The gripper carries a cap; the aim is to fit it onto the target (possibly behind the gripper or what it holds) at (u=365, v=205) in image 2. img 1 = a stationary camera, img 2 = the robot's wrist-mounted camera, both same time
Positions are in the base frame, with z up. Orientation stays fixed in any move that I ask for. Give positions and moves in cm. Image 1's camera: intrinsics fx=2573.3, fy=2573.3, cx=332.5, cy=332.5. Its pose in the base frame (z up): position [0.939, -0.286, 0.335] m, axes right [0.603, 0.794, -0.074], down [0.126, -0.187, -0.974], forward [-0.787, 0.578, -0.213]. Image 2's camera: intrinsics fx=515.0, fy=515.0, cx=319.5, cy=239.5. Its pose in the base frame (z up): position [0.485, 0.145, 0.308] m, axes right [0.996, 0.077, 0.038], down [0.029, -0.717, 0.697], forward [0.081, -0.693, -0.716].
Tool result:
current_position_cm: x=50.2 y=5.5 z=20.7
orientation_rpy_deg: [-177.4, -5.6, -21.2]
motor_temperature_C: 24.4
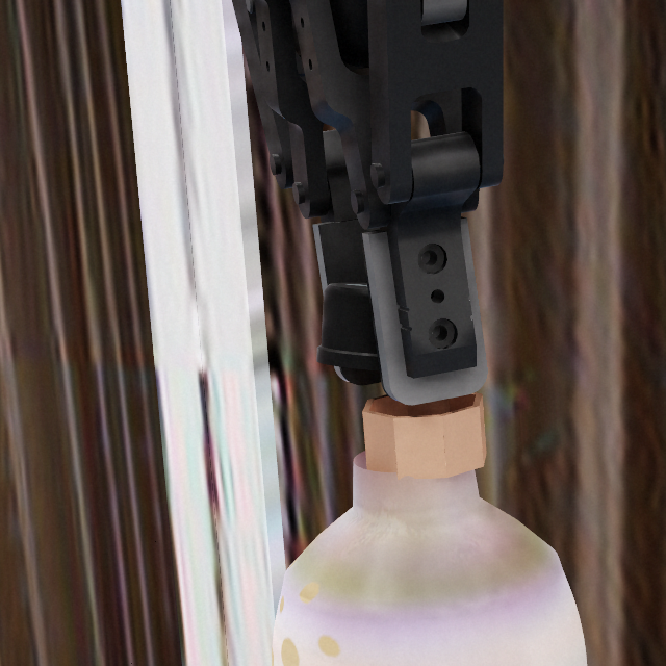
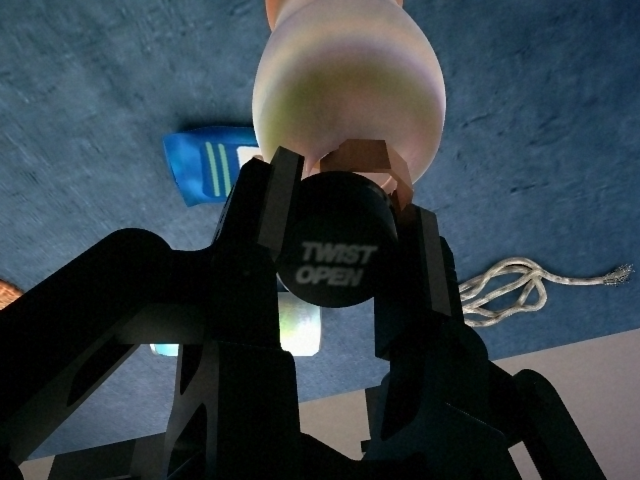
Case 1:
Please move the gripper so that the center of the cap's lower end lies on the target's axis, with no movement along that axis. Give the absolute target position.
x=51.1 y=5.6 z=20.7
